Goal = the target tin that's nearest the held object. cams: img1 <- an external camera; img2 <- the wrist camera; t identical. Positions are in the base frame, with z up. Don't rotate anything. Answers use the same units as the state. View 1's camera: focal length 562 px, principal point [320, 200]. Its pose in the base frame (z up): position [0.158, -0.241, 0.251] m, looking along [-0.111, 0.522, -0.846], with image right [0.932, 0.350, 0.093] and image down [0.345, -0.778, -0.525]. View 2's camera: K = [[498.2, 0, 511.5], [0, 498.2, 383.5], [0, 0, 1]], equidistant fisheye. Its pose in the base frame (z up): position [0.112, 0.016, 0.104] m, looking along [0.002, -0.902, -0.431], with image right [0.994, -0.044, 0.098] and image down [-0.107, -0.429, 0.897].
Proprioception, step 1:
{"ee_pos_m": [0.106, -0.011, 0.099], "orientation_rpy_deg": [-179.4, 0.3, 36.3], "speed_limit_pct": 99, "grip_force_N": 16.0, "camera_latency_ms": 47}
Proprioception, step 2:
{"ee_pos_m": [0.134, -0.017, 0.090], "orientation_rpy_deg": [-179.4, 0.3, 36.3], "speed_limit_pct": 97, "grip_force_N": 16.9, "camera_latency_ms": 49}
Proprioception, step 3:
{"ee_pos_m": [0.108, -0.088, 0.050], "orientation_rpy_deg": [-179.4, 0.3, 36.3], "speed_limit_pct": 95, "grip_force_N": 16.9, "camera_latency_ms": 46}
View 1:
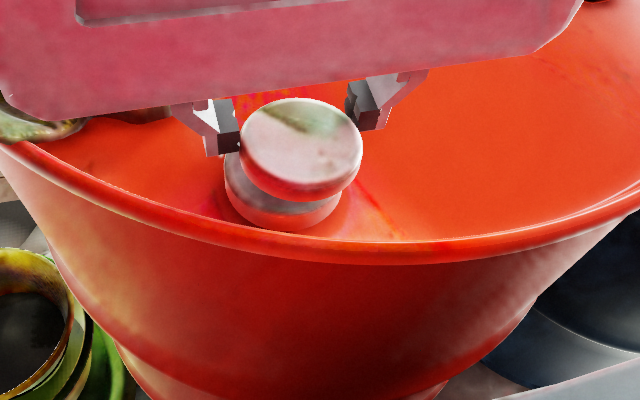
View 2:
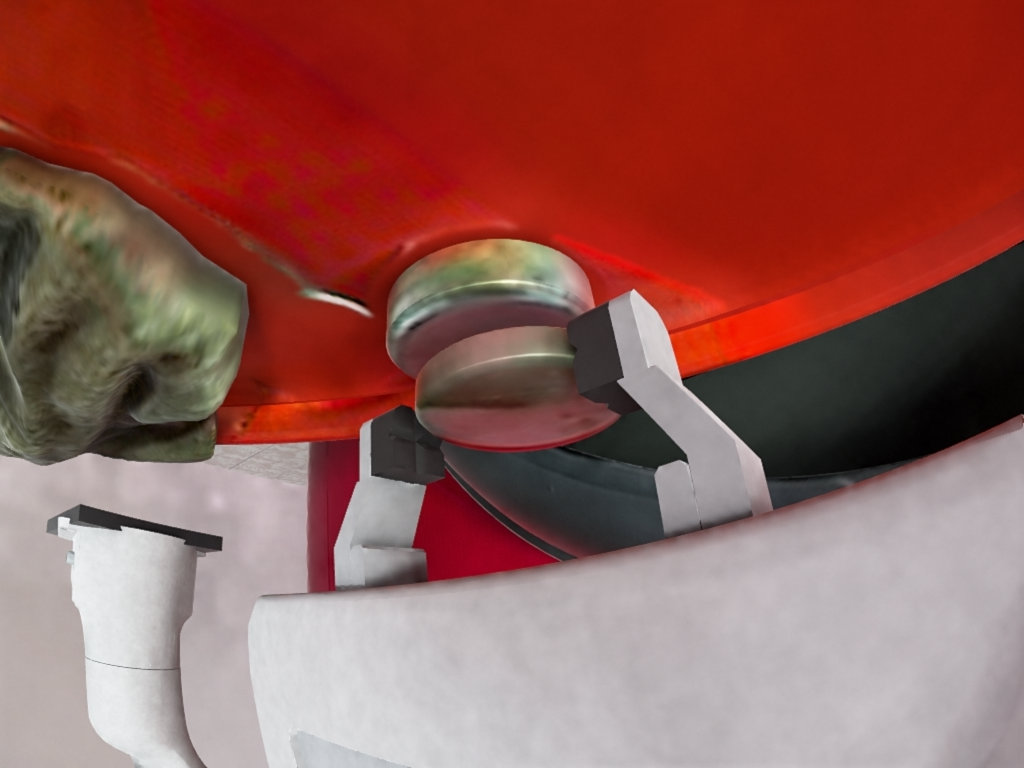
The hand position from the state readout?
[0.108, -0.088, 0.050]
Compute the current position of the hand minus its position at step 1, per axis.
[0.002, -0.077, -0.049]
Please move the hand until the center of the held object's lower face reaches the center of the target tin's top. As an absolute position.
[0.102, -0.088, 0.038]
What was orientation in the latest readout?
[-179.4, 0.3, 36.3]
